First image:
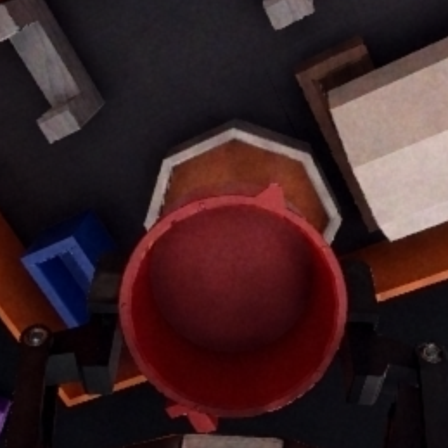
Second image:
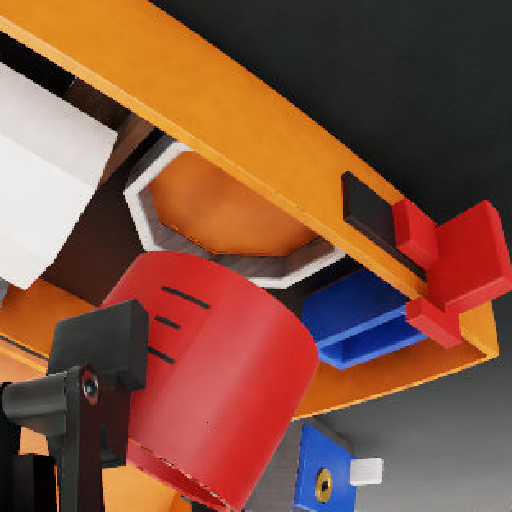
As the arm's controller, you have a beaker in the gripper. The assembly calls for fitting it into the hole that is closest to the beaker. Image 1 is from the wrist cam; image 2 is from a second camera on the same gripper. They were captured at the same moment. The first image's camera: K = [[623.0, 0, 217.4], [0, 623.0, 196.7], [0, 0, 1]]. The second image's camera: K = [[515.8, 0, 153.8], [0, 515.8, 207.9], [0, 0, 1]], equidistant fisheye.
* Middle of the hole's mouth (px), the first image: (240, 223)
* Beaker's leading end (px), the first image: (231, 270)
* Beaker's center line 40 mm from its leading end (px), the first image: (232, 306)
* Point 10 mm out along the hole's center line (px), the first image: (238, 236)
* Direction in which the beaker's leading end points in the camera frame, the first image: [0.01, -0.10, 0.99]
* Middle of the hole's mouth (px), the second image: (238, 225)
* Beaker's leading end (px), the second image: (221, 321)
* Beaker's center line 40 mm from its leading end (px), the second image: (139, 450)
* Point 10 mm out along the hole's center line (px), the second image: (234, 252)
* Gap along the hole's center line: 32.7 mm
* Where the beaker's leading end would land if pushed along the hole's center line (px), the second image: (237, 226)
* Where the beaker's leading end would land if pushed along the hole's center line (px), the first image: (240, 222)
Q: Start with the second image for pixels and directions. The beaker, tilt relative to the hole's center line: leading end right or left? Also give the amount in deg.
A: Right, 20 degrees
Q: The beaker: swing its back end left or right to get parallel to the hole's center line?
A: Right
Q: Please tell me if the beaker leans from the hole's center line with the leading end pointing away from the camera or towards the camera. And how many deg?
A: Towards, 4 degrees
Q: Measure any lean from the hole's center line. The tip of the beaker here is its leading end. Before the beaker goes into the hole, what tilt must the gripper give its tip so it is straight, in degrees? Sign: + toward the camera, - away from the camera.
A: -4°
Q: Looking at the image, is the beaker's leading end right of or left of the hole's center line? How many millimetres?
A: Left, 0.5 mm
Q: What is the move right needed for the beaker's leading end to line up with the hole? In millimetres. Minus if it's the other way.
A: 0.5
